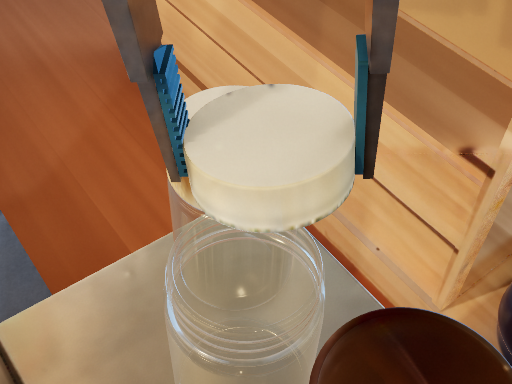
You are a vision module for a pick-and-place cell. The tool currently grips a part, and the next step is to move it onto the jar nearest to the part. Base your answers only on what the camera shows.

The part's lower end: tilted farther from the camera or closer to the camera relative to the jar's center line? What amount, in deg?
6 deg closer
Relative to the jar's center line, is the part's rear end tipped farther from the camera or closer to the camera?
farther
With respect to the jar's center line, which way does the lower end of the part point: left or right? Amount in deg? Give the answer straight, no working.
7 deg right
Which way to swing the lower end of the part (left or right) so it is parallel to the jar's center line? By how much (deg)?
7 deg left
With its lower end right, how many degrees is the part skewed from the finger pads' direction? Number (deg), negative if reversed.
0
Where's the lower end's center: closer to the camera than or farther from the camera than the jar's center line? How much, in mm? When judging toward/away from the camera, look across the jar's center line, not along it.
31.6 mm farther
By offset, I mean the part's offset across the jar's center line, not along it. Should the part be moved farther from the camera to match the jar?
No
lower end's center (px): (272, 174)
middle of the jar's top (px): (245, 263)
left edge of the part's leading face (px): (191, 177)
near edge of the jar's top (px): (240, 333)
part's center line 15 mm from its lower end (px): (269, 142)
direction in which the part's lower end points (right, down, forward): [0.09, 0.74, 0.67]
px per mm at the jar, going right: 2.8
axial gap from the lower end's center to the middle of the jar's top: 13.3 mm
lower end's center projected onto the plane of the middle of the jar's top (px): (270, 198)
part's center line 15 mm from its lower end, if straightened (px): (274, 145)
